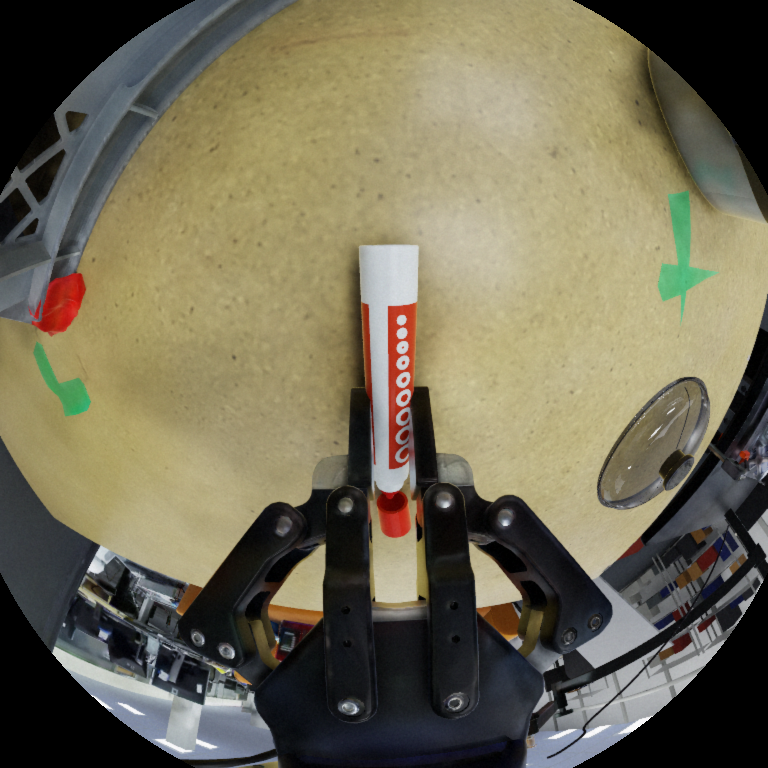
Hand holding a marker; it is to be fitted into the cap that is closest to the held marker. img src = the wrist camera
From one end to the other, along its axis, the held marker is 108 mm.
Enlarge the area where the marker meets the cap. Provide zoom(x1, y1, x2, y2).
zoom(340, 450, 460, 570)
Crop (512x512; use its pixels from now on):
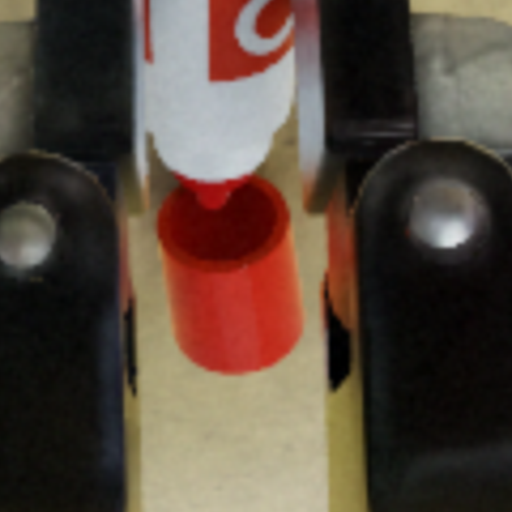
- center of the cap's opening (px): [222, 219]
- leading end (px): [212, 198]
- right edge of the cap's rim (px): [276, 210]
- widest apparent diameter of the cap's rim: 109 px
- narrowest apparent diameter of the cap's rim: 82 px
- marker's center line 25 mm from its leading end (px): [212, 34]
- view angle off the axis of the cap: 38 degrees
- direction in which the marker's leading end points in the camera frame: [0.01, 0.89, 0.47]
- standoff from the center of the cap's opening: 12.8 mm
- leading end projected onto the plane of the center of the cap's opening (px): [223, 264]
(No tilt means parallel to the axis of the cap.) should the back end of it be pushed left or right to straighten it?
left
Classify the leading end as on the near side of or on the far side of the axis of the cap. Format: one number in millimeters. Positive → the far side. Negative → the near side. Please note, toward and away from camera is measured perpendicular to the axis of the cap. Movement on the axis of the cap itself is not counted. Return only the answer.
-7.0
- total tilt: 6 degrees
